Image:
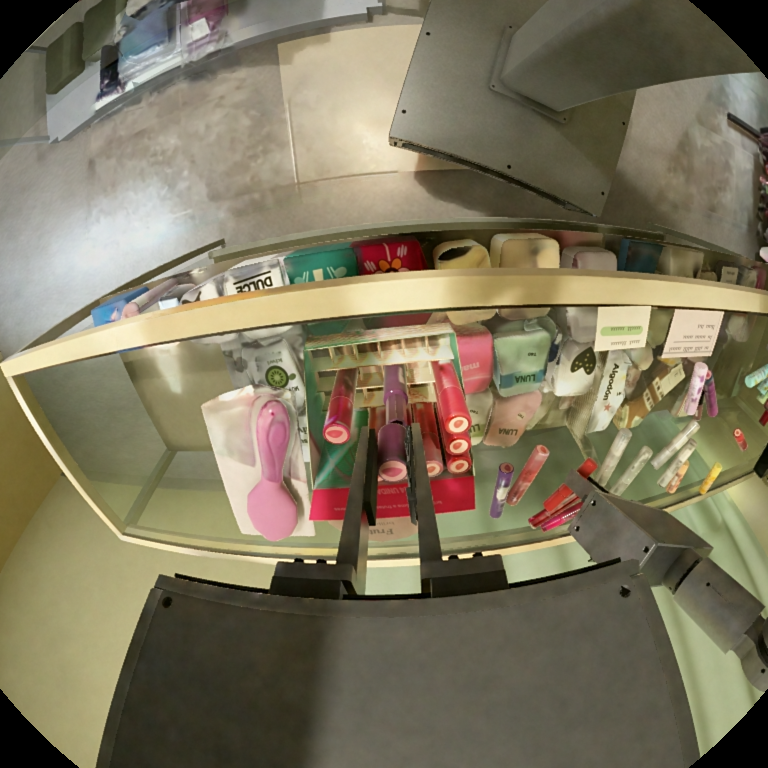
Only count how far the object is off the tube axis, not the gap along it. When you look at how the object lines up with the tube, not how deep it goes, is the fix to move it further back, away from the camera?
Yes
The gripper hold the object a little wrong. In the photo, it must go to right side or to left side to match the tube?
Right side
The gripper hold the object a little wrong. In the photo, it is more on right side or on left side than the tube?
Left side
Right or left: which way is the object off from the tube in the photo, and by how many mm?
Left, 2 mm
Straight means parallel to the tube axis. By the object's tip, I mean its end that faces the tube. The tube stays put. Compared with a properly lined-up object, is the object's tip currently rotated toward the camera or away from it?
The tip is rotated 4° away from the camera.
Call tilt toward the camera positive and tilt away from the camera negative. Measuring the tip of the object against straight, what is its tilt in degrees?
-4°
